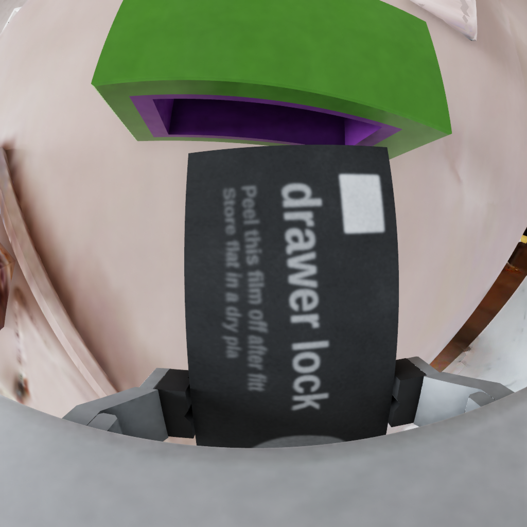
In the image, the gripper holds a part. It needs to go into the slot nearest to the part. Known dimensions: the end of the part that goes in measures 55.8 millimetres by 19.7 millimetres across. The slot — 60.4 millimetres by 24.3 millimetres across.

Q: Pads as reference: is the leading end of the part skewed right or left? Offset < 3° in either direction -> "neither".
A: neither
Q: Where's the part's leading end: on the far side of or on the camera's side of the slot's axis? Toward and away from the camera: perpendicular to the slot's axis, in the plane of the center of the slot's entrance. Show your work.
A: Leading end at (288, 154), slot at (267, 124)
Gap along the axis ≈ 7.9 mm
Pushed straight in, it lands at (289, 130)
Its miss has a component of 5.2 px away from the camera
Scale that way ≈ 1.36 px/mm
Offset = 5.2 / 1.36 = 3.8 mm
Answer: Far side
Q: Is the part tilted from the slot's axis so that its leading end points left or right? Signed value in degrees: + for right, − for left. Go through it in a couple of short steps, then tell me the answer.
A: Leading end at (288, 154)
50 mm back along its center line: (293, 324)
If it were straight, that would be at (280, 324)
The difference has a component of 13.6 px right
At about 3.39 px/mm, that's 13.6 / 3.39 = 4.0 mm
Its tail end leans asin(4.0 / 50) = 5° that way, so its leading end points left
Answer: -5
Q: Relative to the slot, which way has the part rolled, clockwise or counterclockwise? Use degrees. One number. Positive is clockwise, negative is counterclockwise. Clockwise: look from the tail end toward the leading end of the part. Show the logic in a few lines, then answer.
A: Across its leading end, its midline runs from (197, 159) to (374, 157)
Matched to the slot, that would run from (194, 154) to (368, 161)
So it's rolled about 10° counterclockwise
Answer: -10
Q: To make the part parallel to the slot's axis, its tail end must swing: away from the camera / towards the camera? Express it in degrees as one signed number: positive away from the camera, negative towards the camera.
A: 0
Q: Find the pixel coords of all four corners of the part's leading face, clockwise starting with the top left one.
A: (188, 148), (387, 147), (363, 165), (204, 168)
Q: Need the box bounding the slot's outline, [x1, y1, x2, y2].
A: [152, 99, 382, 151]
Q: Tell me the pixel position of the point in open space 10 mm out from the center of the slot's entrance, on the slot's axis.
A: (265, 156)
